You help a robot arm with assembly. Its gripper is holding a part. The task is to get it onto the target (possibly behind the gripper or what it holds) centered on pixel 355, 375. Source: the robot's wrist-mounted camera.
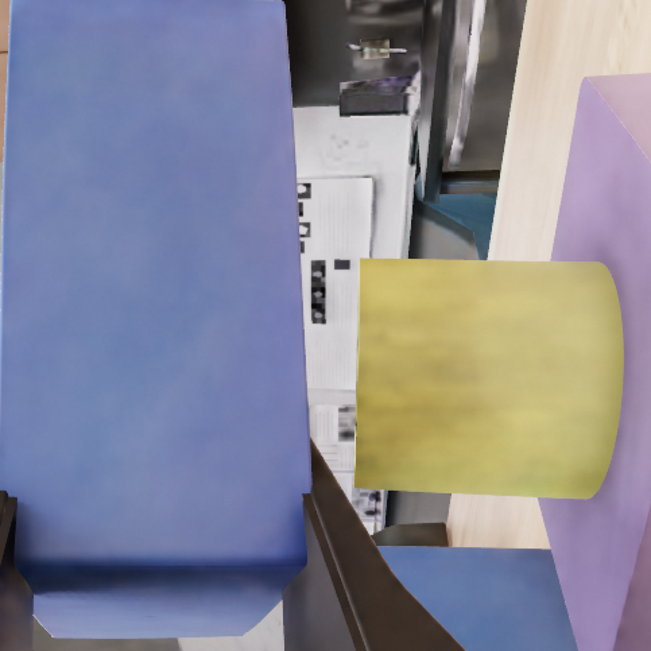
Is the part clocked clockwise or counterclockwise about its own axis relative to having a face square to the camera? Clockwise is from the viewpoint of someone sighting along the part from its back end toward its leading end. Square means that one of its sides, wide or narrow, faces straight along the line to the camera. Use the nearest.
counterclockwise
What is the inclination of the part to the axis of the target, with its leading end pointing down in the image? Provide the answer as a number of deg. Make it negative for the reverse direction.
0
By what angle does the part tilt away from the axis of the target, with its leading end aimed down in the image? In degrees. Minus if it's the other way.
0
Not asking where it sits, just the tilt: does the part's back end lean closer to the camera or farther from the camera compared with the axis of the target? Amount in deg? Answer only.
closer, 13 deg
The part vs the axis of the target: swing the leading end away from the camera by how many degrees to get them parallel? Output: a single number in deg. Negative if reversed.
-13
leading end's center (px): (261, 374)
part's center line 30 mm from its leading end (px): (75, 374)
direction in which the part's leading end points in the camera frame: [1.00, -0.01, 0.07]
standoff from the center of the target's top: 15 mm
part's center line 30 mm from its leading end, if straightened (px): (82, 376)
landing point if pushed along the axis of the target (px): (356, 374)
